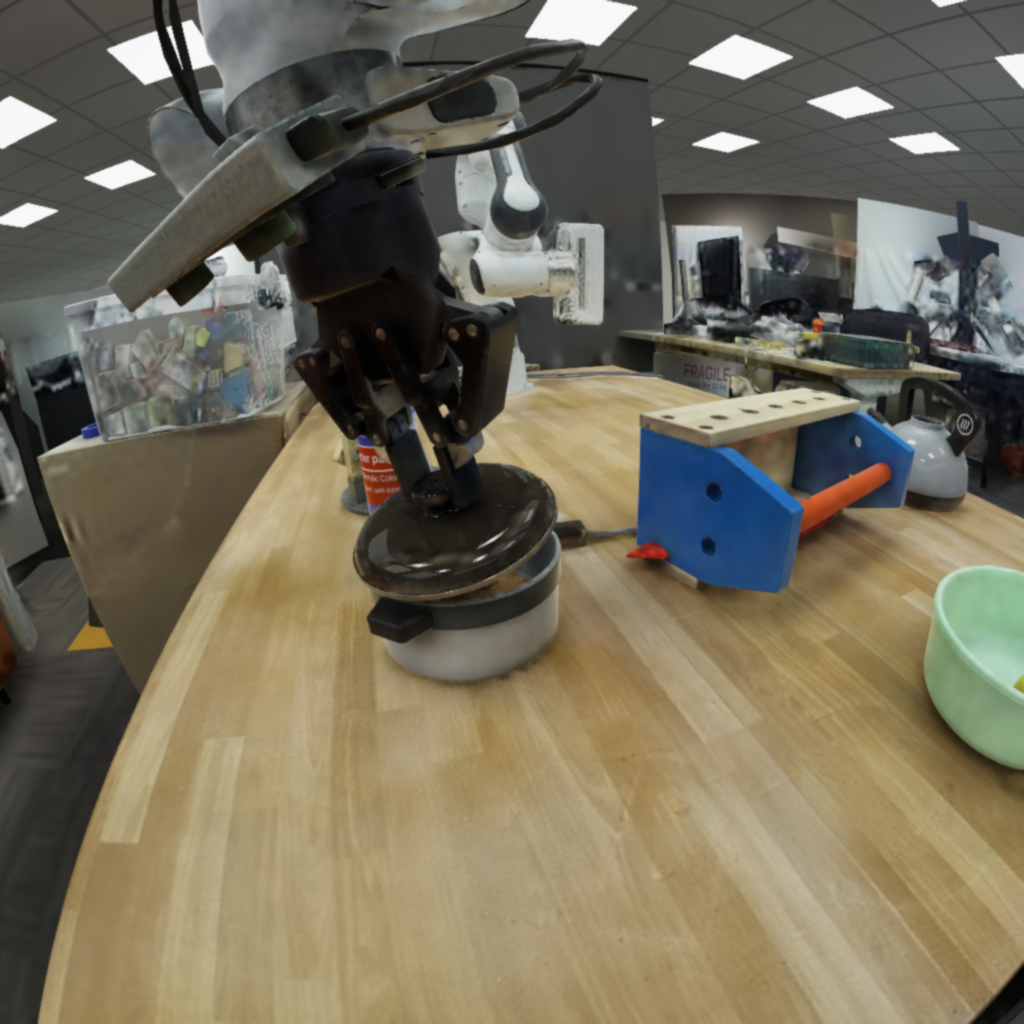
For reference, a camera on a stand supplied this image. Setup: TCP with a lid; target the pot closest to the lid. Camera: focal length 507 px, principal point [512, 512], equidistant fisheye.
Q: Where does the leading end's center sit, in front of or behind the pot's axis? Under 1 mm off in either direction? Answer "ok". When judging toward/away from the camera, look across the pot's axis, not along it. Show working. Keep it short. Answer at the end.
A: Leading end at [453, 528], pot at [460, 548]
Gap along the axis ≈ 20.5 mm
Pushed straight on, it lands at [457, 558]
Its miss has a component of 10.3 px toward the viewer
Scale that way ≈ 0.75 px/mm
Offset = 10.3 / 0.75 = 13.7 mm
=> in front
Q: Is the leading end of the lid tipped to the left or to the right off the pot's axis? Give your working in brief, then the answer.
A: Leading end at [453, 528]
30 mm back along its center line: [437, 485]
If it were straight, that would be at [448, 480]
The difference has a component of 10.7 px to the left
At about 1.78 px/mm, that's 10.7 / 1.78 = 6.0 mm
Its tail end leans asin(6.0 / 30) = 12° that way, so its leading end points to the right
=> right
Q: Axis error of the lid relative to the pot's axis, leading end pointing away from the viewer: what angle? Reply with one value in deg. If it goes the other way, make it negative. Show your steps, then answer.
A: Leading end at [453, 528]
30 mm back along its center line: [437, 485]
If it were straight, that would be at [448, 480]
The difference has a component of 2.1 px toward the viewer
At about 0.59 px/mm, that's 2.1 / 0.59 = 3.6 mm
Its tail end leans asin(3.6 / 30) = 7° that way, so its leading end points away from the viewer
=> +7
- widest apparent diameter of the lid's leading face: 211 px
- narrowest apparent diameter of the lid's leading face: 112 px
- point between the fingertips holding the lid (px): [444, 496]
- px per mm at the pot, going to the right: 1.6
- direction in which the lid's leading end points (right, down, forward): [0.24, 0.82, 0.52]
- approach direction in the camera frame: [0.06, 0.92, 0.40]
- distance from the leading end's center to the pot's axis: 14.0 mm
